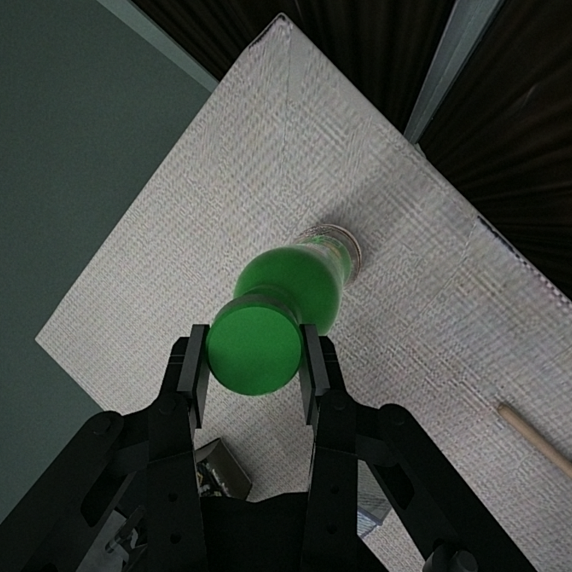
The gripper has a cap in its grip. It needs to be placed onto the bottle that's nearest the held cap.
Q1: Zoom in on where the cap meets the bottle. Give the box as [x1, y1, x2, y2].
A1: [180, 250, 330, 400]
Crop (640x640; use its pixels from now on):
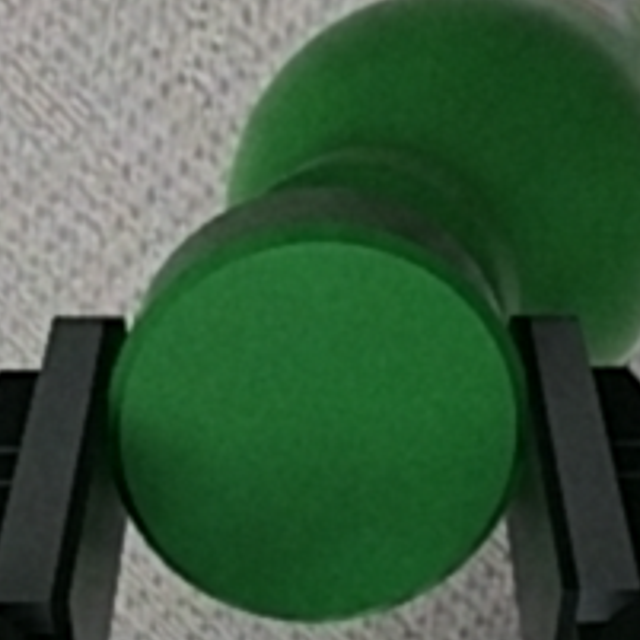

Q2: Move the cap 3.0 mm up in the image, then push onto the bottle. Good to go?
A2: Not yet. Swing the cap's tail end 18 deg left, pivoting on its leading end. Then make that move, and push it straight on.
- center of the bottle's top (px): (347, 317)
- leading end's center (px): (319, 372)
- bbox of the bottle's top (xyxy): [208, 171, 492, 457]
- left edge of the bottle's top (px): (206, 307)
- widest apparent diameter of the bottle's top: 298 px
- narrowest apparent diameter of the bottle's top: 270 px
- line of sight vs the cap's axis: 19 deg
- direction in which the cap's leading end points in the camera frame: [-0.09, -0.19, 0.98]
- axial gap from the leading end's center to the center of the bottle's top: 10.1 mm
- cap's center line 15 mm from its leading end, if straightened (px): (271, 424)
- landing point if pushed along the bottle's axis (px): (347, 342)
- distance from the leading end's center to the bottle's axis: 3.0 mm
